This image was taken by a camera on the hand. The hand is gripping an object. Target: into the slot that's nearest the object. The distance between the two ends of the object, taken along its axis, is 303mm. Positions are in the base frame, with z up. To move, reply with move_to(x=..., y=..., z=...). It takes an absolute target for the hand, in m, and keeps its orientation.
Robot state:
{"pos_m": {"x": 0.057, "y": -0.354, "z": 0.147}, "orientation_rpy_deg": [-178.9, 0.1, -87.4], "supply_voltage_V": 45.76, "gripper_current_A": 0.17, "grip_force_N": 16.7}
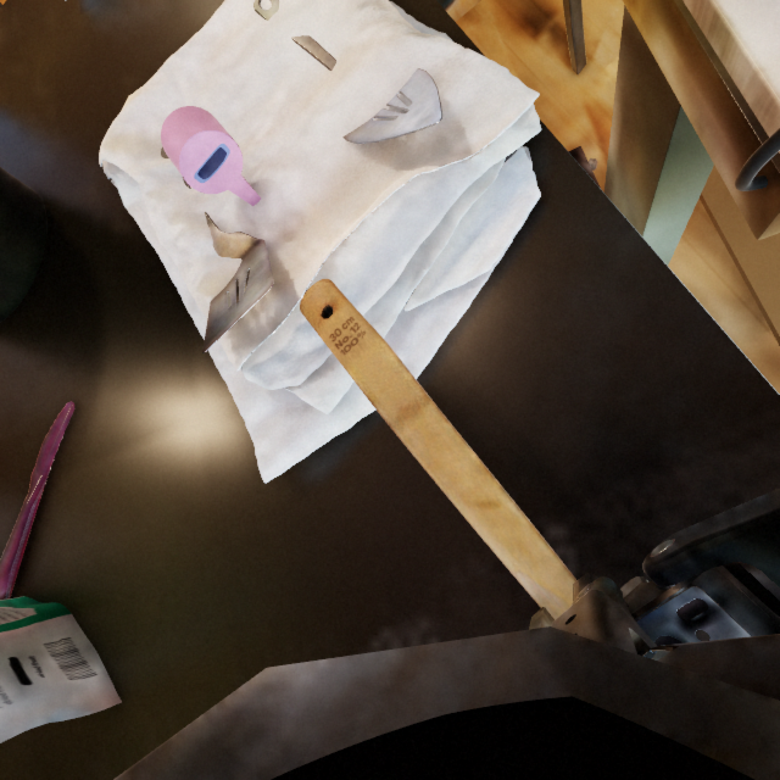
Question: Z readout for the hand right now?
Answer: 0.147
